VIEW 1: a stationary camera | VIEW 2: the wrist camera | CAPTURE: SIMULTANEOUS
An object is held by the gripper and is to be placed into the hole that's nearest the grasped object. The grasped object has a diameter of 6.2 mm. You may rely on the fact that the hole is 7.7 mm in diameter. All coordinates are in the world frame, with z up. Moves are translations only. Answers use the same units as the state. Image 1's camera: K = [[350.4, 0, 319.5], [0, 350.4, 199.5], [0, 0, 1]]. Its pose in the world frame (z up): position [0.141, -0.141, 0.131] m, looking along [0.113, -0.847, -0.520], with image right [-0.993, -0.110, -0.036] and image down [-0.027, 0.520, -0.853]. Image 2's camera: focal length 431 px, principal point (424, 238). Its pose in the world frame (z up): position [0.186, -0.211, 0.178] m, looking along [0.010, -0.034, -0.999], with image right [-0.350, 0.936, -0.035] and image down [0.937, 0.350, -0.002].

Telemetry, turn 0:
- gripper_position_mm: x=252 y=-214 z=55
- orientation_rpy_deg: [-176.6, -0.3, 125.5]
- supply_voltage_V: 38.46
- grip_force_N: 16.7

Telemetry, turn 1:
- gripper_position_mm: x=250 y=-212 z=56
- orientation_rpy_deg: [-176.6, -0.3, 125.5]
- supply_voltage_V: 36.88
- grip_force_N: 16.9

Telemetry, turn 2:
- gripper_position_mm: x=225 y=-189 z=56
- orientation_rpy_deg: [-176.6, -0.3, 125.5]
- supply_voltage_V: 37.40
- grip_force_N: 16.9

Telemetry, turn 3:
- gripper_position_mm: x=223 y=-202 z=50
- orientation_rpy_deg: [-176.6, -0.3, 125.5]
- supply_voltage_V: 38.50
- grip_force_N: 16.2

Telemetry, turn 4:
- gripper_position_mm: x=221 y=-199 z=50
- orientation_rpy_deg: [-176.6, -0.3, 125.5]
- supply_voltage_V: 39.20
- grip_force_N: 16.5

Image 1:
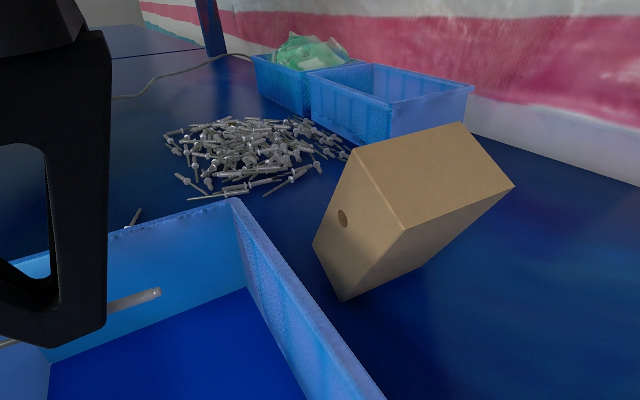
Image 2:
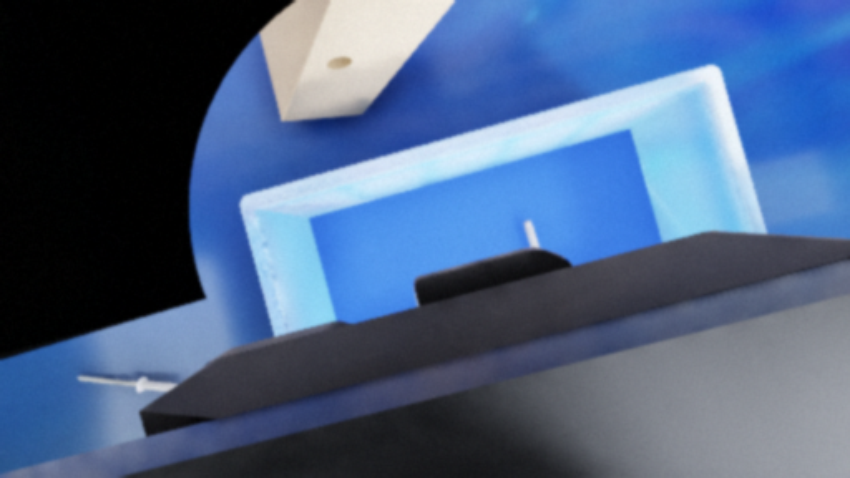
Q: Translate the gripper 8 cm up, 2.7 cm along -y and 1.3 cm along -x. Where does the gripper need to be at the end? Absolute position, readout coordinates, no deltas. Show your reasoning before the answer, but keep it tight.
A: Now at x=221 y=-199 z=50
Move by x=-13 y=-27 z=80
x: 221 - 13 = 208
y: -199 - 27 = -226
z: 50 + 80 = 130
Answer: x=208 y=-226 z=130

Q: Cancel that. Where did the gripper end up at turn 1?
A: x=250 y=-212 z=56

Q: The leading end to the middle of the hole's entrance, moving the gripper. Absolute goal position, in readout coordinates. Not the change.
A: x=168 y=-244 z=48
